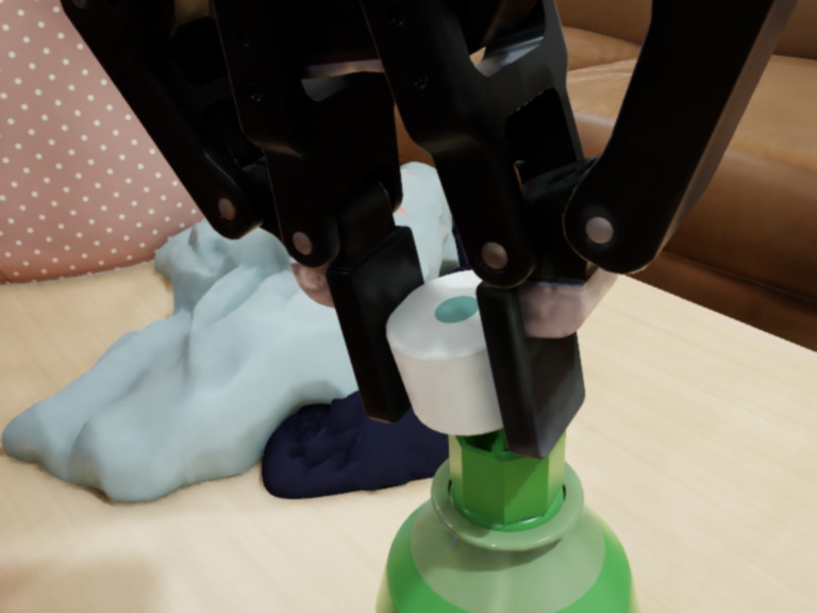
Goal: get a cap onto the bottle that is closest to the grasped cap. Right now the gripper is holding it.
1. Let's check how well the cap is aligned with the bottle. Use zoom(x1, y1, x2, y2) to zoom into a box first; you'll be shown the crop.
zoom(330, 230, 660, 560)
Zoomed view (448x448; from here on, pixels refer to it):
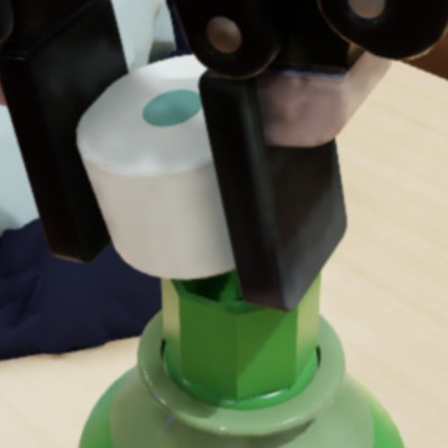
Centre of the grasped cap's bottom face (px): (204, 214)
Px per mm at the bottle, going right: 6.5
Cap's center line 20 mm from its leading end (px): (173, 111)
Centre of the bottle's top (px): (239, 261)
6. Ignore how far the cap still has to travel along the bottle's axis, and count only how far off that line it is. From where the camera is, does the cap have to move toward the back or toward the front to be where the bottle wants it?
front
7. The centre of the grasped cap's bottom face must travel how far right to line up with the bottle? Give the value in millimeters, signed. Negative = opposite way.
5.4
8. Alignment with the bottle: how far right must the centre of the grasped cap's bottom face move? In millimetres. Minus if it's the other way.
5.4
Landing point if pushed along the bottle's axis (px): (205, 244)
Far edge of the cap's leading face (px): (204, 157)
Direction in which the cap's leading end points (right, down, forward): [0.28, 0.81, 0.52]
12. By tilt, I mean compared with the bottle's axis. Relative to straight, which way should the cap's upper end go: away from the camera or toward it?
Its upper end should go away from the camera.
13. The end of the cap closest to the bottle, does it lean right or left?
It leans right.
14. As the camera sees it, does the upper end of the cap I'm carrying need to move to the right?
Yes
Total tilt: 13°
